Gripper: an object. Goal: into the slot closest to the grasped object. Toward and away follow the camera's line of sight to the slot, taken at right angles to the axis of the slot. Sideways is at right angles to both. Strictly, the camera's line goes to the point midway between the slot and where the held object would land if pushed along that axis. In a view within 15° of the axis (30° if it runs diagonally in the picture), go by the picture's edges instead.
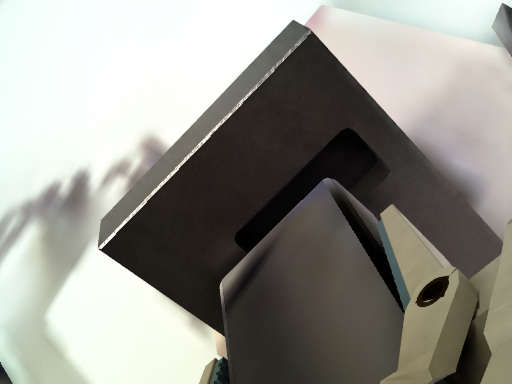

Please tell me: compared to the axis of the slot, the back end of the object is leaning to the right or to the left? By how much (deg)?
left, 3°
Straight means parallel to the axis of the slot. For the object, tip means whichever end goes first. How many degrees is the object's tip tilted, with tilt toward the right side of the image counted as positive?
3°
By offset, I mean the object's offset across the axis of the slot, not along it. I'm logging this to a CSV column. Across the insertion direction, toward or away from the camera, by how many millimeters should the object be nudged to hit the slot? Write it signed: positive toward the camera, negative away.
9.1
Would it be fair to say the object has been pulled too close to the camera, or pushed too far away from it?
pushed
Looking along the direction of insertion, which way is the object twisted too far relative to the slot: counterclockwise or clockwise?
counterclockwise
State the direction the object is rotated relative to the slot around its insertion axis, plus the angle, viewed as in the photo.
counterclockwise, 2°
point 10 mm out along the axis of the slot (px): [320, 218]
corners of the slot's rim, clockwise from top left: [230, 239], [347, 123], [393, 171], [279, 278]
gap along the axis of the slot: 4.0 mm
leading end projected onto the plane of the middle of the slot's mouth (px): [292, 242]
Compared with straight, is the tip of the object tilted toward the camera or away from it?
The tip is tilted 3° away from the camera.
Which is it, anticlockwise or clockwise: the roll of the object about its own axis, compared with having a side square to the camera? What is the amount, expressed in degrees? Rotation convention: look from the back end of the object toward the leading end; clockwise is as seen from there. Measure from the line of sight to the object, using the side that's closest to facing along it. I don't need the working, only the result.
anticlockwise, 27°
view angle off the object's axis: 30°
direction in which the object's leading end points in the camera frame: [-0.12, -0.39, 0.92]
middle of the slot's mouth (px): [312, 205]
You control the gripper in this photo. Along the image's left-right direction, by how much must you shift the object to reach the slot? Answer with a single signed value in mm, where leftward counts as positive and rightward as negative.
-12.5 mm
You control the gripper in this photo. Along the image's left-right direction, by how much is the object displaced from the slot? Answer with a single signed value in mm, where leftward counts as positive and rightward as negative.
+12.5 mm
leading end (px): [294, 248]
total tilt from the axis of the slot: 4°
